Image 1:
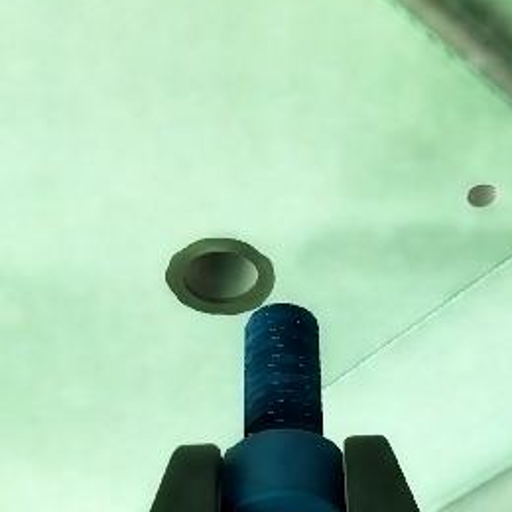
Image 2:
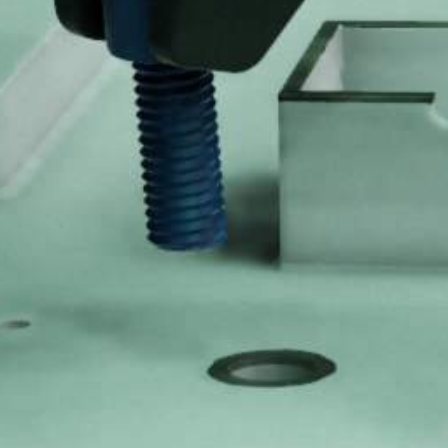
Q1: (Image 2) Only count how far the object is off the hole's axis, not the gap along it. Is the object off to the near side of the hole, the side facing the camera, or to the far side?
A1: far
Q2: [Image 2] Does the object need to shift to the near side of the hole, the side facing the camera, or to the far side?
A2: near
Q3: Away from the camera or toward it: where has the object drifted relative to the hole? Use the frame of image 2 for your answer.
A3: Away from it
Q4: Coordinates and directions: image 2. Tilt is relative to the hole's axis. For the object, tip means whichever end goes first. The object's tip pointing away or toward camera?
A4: away
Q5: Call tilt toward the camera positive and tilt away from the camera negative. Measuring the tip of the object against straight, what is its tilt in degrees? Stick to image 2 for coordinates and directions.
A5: -4°
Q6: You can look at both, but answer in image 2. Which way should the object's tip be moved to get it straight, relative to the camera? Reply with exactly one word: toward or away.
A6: toward
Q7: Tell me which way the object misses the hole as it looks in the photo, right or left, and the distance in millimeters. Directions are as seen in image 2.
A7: Left, 8.1 millimeters
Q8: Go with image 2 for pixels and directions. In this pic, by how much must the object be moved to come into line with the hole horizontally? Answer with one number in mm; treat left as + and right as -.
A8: -8.1 mm
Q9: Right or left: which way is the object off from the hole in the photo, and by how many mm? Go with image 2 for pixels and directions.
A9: Left, 8.1 mm
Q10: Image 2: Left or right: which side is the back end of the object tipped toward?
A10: Left
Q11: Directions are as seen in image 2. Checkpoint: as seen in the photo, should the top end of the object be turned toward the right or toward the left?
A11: right
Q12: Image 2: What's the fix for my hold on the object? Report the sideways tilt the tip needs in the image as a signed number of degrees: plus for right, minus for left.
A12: -3°
